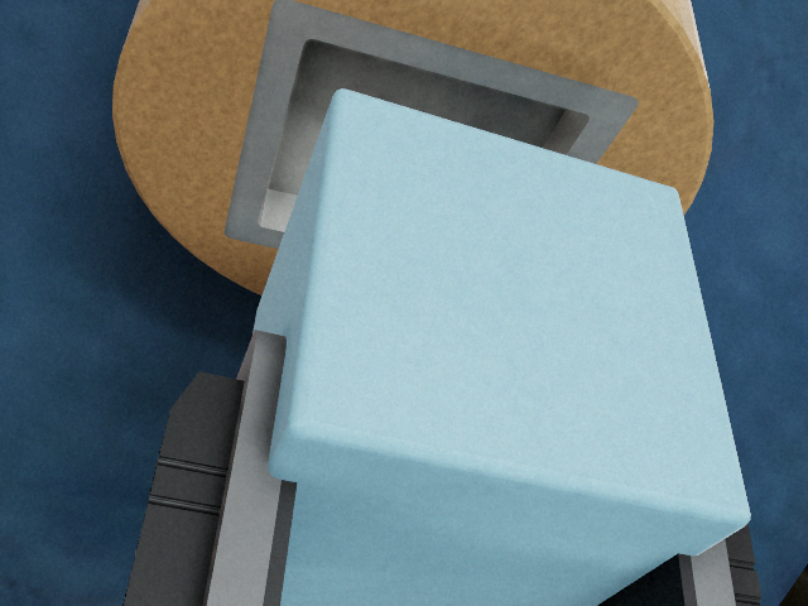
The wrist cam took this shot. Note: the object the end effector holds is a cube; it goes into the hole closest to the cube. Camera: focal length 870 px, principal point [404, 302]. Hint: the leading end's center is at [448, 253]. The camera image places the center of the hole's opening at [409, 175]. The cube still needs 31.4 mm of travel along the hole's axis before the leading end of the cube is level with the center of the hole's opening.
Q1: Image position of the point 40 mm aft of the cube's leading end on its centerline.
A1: [447, 491]

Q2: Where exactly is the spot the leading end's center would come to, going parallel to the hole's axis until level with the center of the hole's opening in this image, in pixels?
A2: [452, 110]

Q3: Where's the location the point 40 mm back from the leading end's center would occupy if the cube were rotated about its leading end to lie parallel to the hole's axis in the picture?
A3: [442, 500]

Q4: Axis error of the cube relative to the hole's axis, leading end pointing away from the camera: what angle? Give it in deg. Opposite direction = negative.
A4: +4

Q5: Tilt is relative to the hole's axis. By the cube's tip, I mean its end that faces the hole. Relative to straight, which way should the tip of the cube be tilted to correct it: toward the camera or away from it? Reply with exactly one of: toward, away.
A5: toward

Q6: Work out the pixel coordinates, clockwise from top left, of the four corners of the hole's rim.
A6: [305, 37], [592, 115], [485, 277], [256, 225]

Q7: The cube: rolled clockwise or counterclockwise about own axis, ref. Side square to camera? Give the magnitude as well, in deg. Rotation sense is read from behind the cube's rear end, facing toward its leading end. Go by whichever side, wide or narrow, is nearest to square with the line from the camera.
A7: Clockwise, 21°

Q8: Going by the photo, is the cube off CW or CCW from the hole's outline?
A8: It's off 2° CW.

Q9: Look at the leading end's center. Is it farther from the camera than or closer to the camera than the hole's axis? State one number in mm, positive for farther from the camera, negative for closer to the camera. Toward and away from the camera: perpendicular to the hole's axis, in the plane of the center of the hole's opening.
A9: -17.0

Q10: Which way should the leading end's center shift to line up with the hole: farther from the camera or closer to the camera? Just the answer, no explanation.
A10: Farther

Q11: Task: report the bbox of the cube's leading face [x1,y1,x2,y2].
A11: [256, 81, 681, 371]

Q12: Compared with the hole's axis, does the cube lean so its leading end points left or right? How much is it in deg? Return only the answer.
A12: Left, 1°
